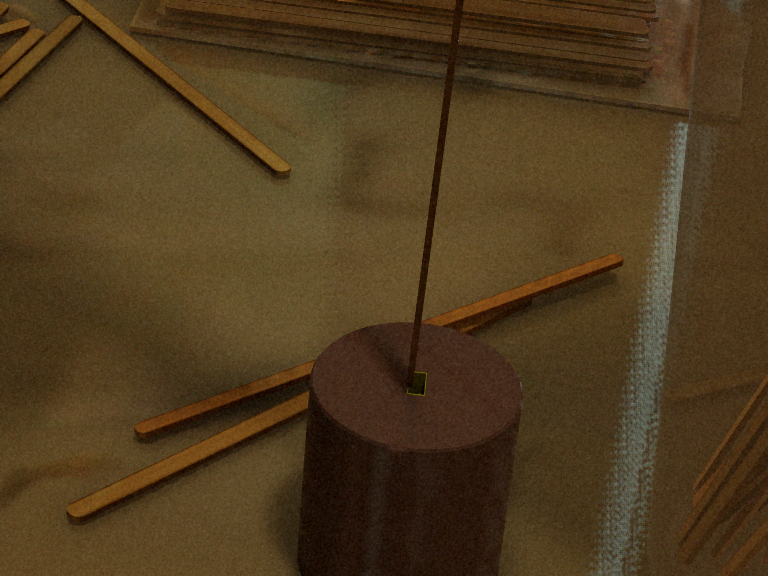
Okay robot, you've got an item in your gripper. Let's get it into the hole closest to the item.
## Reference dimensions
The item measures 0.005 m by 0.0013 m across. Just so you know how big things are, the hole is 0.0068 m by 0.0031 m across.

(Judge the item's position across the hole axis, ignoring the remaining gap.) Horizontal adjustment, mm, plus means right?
1.4 mm

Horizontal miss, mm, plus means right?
-1.4 mm

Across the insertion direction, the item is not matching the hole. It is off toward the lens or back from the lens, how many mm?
Toward the lens, 1.3 mm.

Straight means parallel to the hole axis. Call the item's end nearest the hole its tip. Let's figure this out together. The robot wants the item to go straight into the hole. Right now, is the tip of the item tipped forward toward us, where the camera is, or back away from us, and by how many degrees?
Forward toward us, 2 degrees.
